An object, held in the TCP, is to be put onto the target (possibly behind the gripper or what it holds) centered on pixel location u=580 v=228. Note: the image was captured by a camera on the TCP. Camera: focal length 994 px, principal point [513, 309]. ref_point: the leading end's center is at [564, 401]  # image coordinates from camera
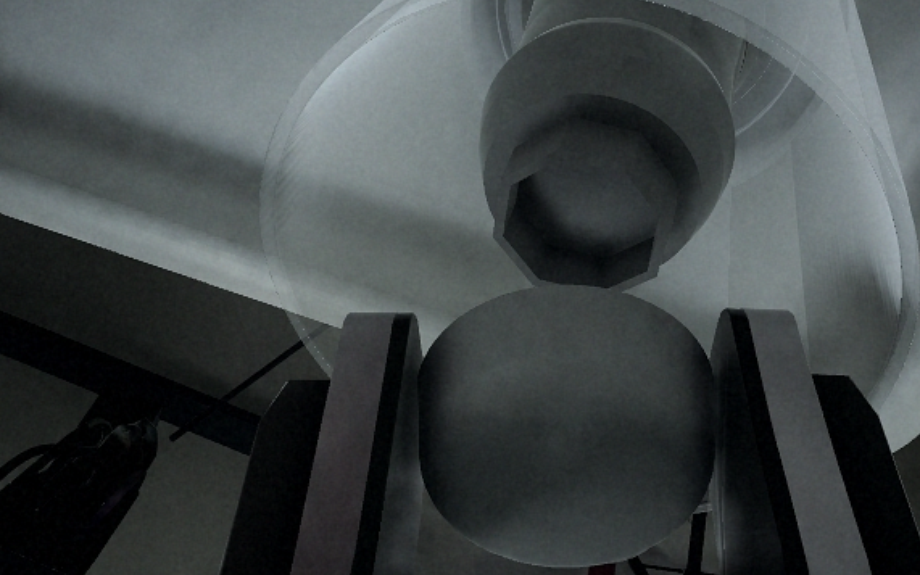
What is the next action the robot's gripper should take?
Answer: Tilt the object's rear end 11° left and 3° away from the camera, pivoting on its leading end. Shift the object 3.6 mm left and 4.5 mm away from the camera. Then push it straight on.
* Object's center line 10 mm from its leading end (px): [566, 474]
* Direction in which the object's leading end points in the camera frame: [0.02, -0.64, 0.77]
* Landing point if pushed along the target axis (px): [613, 209]
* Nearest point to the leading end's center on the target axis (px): [524, 420]
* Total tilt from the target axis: 12°
